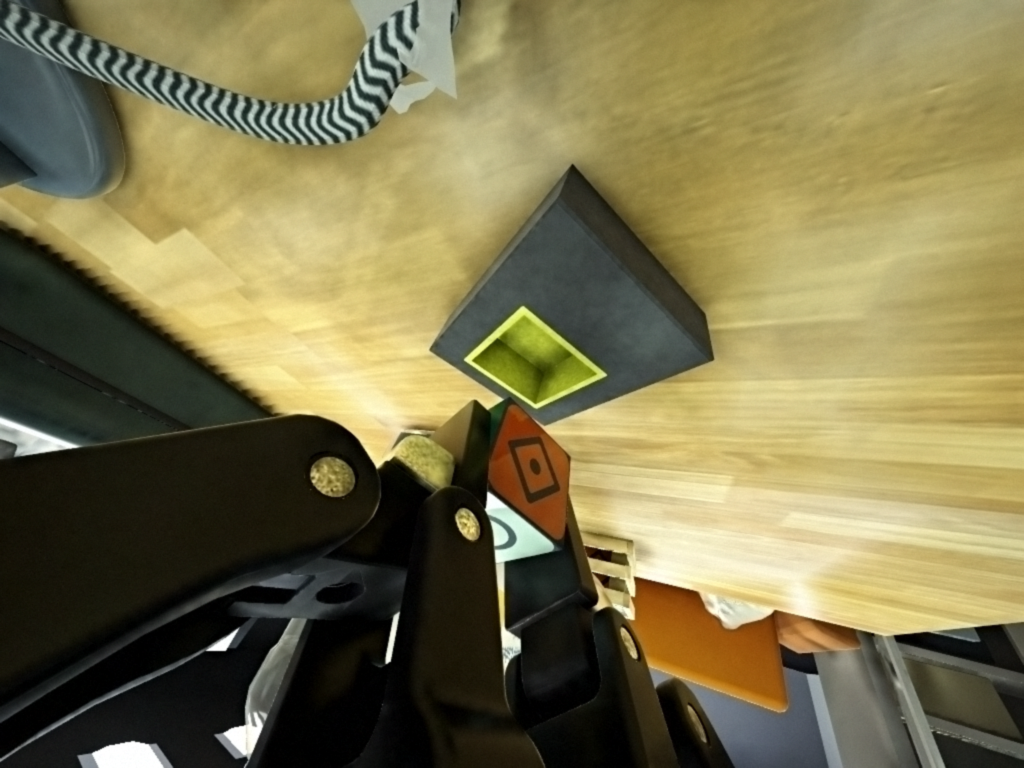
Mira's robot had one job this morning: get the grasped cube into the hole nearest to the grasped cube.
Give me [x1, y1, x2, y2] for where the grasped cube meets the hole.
[360, 250, 680, 570]
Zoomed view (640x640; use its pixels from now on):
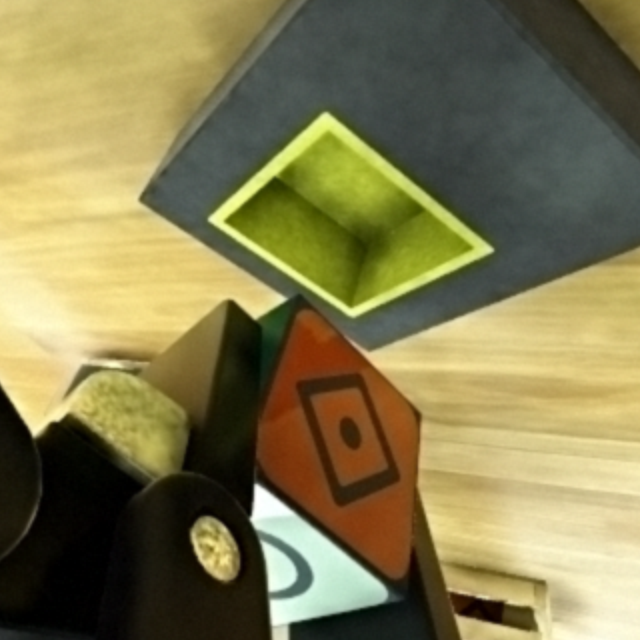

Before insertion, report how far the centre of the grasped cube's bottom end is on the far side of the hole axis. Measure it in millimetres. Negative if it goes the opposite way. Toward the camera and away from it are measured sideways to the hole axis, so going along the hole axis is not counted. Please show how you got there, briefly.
Leading end at (295, 389), hole at (341, 234)
Gap along the axis ≈ 25.7 mm
Pushed straight in, it lands at (332, 268)
Its miss has a component of 35.4 px away from the camera
Scale that way ≈ 3.41 px/mm
Offset = 35.4 / 3.41 = 10.4 mm
Answer: 10.4

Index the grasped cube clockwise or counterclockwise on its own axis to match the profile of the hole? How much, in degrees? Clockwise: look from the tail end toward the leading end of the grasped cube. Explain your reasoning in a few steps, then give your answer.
Across its leading end, its midline runs from (232, 332) to (352, 441)
Matched to the hole, that would run from (226, 336) to (359, 437)
So it's rolled about 6° clockwise
Answer: counterclockwise, 6°

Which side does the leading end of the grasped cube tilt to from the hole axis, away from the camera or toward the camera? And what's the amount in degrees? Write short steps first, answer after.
If it were straight, the grasped cube would be seen about 65° from end-on
It's seen about 49° from end-on
Its tail end leans 65 - 49 = 16° toward the camera, so its leading end points away from the camera
Answer: away, 16°

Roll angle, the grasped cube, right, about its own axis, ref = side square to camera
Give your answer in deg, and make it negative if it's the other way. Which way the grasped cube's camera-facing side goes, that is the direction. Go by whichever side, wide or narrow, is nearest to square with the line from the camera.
36

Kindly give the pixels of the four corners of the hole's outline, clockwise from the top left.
(222, 221), (328, 129), (475, 248), (351, 308)

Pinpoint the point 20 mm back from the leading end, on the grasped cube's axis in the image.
(263, 497)

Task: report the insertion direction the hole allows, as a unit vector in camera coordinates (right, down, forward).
[0.26, -0.77, 0.59]

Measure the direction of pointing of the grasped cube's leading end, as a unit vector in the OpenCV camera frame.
[0.21, -0.58, 0.79]

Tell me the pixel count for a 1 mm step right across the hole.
5.7

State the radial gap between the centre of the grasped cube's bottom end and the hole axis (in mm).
10.4 mm
